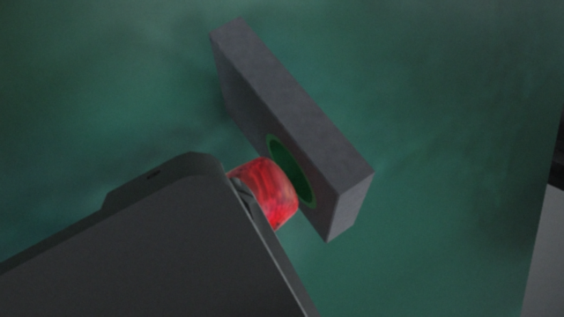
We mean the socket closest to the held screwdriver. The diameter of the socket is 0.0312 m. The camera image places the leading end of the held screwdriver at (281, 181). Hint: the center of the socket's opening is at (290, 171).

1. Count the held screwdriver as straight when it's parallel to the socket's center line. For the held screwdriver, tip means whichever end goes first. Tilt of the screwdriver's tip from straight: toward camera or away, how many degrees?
Away, 4.9°
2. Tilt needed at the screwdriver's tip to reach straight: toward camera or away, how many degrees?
Toward, 4.9°
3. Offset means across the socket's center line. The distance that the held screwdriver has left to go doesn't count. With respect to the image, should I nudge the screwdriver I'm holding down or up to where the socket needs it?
up
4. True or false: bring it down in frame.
False
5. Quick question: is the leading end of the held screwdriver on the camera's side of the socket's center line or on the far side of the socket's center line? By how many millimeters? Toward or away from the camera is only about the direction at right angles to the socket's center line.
camera's side, 7.5 mm
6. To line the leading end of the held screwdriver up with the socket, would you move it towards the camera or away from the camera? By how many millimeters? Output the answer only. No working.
away, 7.5 mm
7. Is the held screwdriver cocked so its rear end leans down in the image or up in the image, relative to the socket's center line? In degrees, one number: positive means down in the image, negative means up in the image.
1.3
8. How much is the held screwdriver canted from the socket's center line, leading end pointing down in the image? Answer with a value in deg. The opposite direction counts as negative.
-1.3
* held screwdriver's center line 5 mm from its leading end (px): (271, 188)
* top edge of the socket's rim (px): (270, 140)
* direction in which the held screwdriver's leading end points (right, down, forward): [0.79, -0.52, 0.32]
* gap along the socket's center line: 7.4 mm
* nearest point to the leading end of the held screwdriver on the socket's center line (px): (275, 180)
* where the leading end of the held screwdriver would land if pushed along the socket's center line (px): (296, 172)
